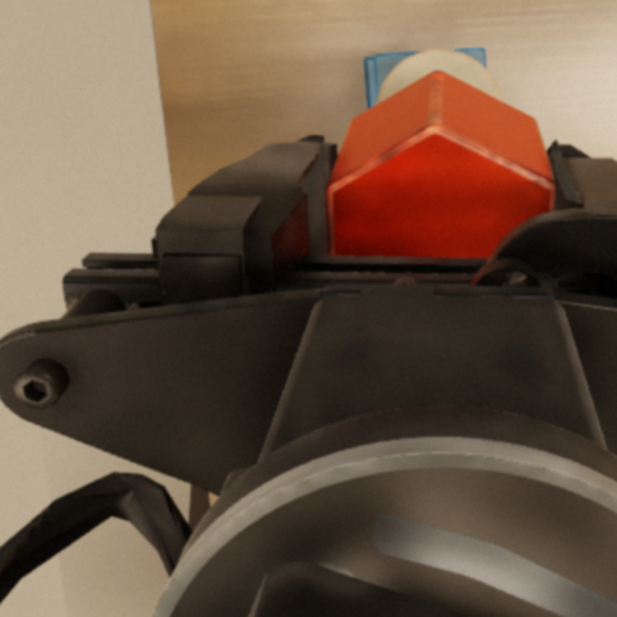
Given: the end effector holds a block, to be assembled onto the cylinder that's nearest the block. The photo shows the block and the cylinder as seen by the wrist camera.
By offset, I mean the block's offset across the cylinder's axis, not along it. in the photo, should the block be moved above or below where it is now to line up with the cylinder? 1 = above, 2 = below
1

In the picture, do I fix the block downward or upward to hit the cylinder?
Fix it upward in the picture.

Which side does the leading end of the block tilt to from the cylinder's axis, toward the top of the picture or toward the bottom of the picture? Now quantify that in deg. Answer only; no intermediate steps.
Up, 13°

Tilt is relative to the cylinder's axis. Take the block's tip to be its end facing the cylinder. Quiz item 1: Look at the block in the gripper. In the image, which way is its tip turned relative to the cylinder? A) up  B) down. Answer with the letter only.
A

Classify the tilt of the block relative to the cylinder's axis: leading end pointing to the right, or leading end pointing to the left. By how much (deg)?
Right, 4°
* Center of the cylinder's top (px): [439, 115]
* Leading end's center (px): [442, 169]
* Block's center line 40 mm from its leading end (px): [438, 248]
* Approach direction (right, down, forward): [-0.04, -0.16, 0.99]
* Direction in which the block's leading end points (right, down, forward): [0.03, -0.37, 0.93]

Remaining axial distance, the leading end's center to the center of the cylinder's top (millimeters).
Can't tell exactly when looking along the axis: roughly 0 to 20 mm. A look from the side would help.
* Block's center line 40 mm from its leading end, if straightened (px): [454, 196]
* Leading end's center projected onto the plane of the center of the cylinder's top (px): [439, 161]
